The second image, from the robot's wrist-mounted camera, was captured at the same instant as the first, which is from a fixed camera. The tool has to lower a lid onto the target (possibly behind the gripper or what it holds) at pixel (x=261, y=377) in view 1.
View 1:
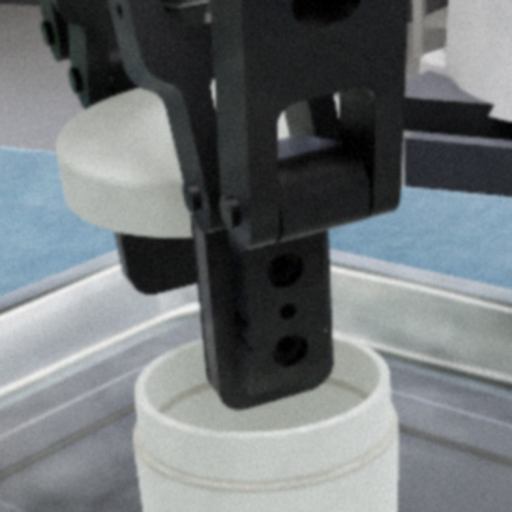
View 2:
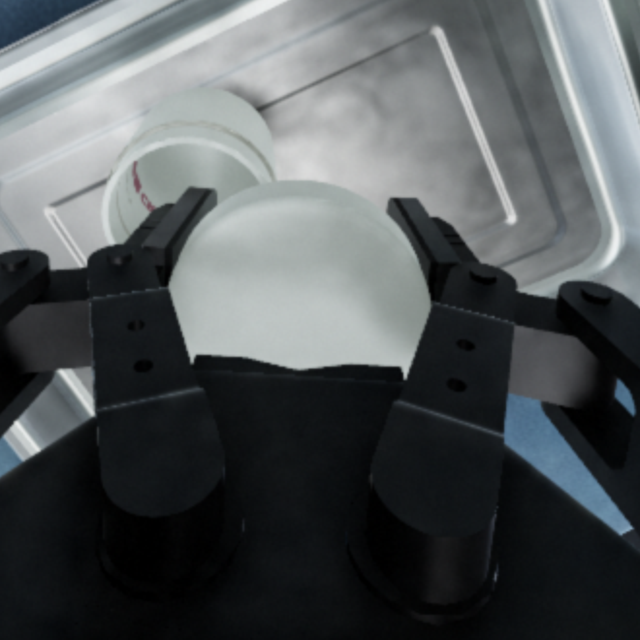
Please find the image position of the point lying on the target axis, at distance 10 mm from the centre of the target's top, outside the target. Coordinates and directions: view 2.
[184, 238]

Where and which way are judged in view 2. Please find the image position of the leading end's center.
[297, 295]

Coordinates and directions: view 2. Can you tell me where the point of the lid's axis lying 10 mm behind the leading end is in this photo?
[296, 323]

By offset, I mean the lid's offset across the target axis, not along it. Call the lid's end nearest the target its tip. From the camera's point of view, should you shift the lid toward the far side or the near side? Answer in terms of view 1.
The near side

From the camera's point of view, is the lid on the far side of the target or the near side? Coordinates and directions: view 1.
The far side

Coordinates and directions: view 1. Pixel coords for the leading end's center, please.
[208, 176]

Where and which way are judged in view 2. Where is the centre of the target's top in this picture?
[189, 218]

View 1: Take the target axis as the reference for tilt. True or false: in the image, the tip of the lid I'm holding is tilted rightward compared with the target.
True

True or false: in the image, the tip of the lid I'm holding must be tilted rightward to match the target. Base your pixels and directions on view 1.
False

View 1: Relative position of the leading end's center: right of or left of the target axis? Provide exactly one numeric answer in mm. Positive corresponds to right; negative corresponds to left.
-6.9

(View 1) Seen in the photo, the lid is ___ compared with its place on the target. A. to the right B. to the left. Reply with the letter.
B

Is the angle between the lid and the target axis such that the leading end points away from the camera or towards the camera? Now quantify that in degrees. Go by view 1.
away, 6°

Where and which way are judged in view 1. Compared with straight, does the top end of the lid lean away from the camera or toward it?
toward

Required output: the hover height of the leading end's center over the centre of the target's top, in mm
29.8 mm

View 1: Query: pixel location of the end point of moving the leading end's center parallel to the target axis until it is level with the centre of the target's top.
[220, 325]

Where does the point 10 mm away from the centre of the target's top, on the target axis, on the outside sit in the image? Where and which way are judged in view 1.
[258, 325]

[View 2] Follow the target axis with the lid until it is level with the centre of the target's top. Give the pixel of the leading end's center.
[291, 226]

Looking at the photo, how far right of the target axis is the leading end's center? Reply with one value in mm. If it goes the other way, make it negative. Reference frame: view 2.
26.6
